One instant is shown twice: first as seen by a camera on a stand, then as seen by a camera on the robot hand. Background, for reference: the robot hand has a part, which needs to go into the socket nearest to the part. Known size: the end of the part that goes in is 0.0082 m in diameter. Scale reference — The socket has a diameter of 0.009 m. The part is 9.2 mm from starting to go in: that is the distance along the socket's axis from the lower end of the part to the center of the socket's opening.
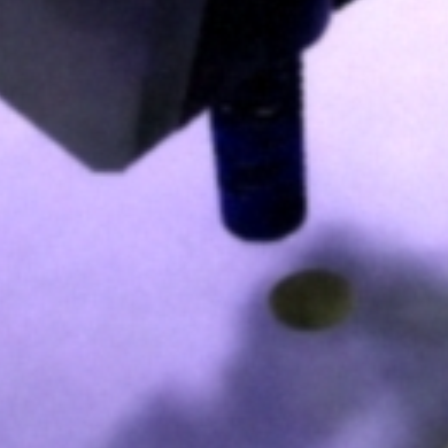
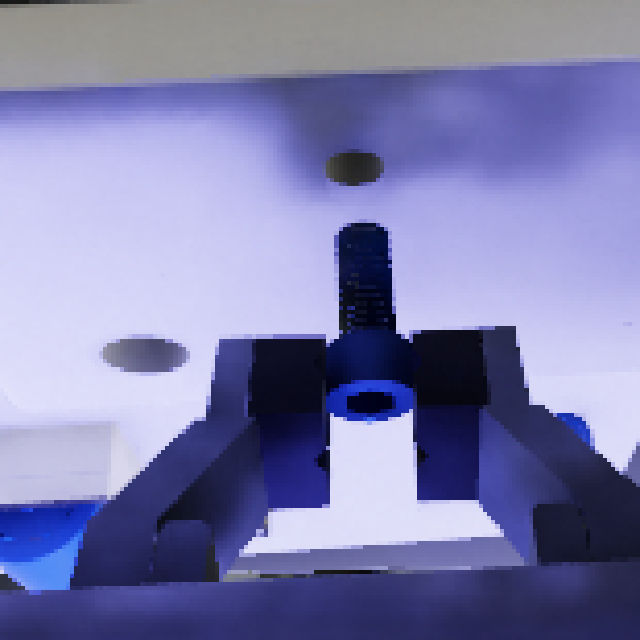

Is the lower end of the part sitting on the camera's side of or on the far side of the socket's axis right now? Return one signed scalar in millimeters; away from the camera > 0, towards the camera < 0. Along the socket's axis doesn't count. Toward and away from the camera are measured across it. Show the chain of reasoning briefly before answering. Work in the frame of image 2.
Image 2: leading end at (362, 235), socket at (354, 169)
Image 1: leading end at (264, 217), socket at (312, 298)
Let g be the gap along the axis, d the offset away from image 2's camera, and s the offset to the right in image 2
s ≈ 0.7 mm
In image 2 it looks 10.0 mm out along the axis: 0.81 g + 0.58 d = 10.0
In image 1 it looks -3.8 mm across the axis (right is positive): -0.77 d - 0.63 s = -3.8
Solving: g = 9.2 mm, d = 4.4 mm
Final answer: 4.4
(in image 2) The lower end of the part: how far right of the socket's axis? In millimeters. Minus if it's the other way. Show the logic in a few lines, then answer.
Leading end at (362, 235), socket at (354, 169)
Gap along the axis ≈ 9.2 mm
Pushed straight in, it lands at (359, 185)
Its miss has a component of 4.3 px right
Scale that way ≈ 6.51 px/mm
Offset = 4.3 / 6.51 = 0.7 mm
Final answer: 0.7
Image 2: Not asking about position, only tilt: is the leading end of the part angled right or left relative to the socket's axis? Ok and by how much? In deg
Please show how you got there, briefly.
Leading end at (362, 235)
20 mm back along its center line: (367, 351)
If it were straight, that would be at (369, 355)
The difference has a component of 1.4 px left
At about 7.13 px/mm, that's 1.4 / 7.13 = 0.2 mm
Its tail end leans asin(0.2 / 20) = 1° that way, so its leading end points right
Final answer: 1 deg right
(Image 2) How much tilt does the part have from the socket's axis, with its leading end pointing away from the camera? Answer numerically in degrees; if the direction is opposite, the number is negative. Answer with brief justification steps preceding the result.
If it were straight, the part would be seen about 58° from end-on
It's seen about 54° from end-on
Its tail end leans 58 - 54 = 4° towards the camera, so its leading end points away from the camera
Final answer: 4
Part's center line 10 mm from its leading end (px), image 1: (257, 128)
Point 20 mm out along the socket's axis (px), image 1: (295, 130)
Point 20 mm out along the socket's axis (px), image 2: (360, 283)
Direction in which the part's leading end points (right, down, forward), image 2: [-0.07, -0.81, 0.58]
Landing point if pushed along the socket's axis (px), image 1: (274, 286)
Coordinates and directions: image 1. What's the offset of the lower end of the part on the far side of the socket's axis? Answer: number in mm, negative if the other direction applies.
2.4
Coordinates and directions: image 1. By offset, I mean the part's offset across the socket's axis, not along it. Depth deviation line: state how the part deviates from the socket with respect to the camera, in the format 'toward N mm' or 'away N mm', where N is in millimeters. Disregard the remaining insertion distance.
away 2.4 mm
